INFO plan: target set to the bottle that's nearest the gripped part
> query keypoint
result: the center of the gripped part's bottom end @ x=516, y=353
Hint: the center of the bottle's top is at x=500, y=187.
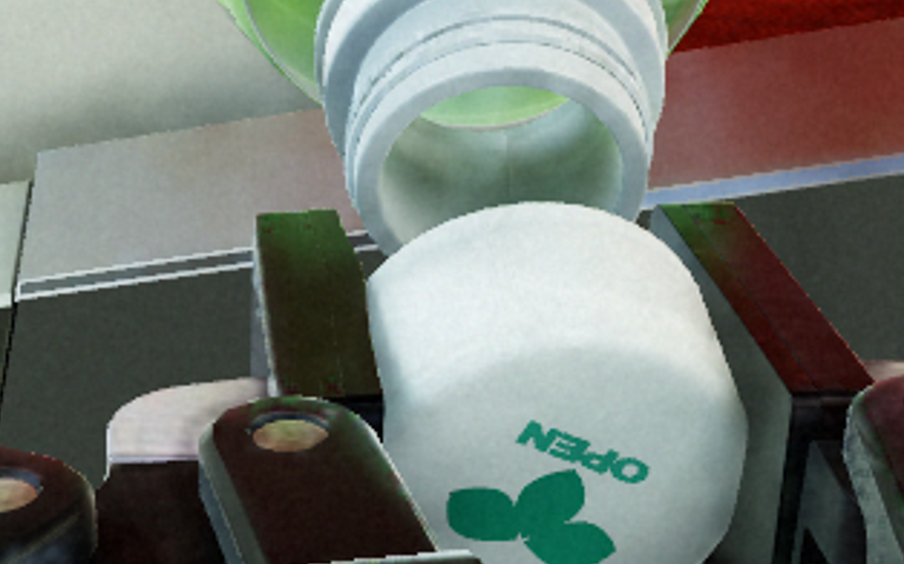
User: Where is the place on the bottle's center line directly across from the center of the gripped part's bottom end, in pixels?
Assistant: x=515, y=354

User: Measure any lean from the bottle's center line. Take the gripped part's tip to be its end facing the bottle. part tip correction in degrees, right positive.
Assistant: 6

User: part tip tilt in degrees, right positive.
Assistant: -6

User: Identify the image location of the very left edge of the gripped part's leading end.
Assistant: x=330, y=382

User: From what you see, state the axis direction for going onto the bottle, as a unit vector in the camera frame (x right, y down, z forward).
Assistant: [0.04, -0.72, 0.70]

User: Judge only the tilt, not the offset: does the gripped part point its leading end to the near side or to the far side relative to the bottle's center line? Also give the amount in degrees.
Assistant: 6° to the far side

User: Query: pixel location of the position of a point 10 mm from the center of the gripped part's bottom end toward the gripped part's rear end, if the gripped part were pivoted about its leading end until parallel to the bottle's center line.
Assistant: x=524, y=444

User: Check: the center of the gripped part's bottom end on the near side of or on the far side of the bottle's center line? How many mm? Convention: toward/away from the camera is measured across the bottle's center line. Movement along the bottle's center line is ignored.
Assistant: 0.1 mm to the near side

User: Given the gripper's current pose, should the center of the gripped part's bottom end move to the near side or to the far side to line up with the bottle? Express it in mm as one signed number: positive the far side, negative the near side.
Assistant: 0.1

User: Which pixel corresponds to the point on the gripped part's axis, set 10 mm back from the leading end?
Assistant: x=537, y=433

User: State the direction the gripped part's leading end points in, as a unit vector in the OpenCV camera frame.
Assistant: [-0.05, -0.63, 0.77]

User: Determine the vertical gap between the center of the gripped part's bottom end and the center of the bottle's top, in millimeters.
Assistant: 21.0

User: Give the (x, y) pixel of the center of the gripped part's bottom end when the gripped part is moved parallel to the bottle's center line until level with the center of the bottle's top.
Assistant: x=501, y=186

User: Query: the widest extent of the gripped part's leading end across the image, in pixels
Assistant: 379

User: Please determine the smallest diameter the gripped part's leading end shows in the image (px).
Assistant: 293
